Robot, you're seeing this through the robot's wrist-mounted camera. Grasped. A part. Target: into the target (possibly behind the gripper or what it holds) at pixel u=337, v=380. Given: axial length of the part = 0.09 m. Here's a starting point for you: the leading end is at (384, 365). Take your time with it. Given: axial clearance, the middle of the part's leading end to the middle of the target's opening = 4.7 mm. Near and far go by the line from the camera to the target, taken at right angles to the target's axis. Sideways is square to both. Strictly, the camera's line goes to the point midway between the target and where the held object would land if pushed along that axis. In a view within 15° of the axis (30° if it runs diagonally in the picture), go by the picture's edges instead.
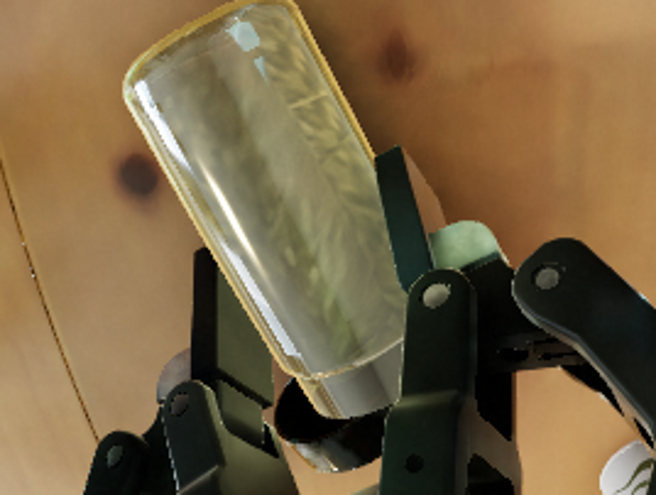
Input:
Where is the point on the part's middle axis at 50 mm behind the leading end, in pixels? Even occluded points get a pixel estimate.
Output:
(283, 186)
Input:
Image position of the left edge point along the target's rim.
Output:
(278, 427)
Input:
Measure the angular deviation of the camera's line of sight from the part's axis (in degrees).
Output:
65°
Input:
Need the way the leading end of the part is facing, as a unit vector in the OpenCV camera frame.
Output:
[0.45, 0.85, 0.27]
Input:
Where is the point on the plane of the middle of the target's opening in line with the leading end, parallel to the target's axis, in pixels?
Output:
(394, 378)
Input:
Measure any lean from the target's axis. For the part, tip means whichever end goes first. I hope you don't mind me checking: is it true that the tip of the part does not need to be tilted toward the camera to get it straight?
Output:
Yes
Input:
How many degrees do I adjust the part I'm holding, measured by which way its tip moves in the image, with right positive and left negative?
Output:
7°
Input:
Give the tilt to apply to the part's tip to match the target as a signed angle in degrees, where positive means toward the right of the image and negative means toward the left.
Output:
+7°
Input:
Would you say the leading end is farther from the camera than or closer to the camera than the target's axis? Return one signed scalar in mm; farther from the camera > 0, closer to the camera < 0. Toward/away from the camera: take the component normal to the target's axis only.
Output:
-17.1
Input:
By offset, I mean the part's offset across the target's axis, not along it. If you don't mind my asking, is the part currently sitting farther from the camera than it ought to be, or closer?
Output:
closer
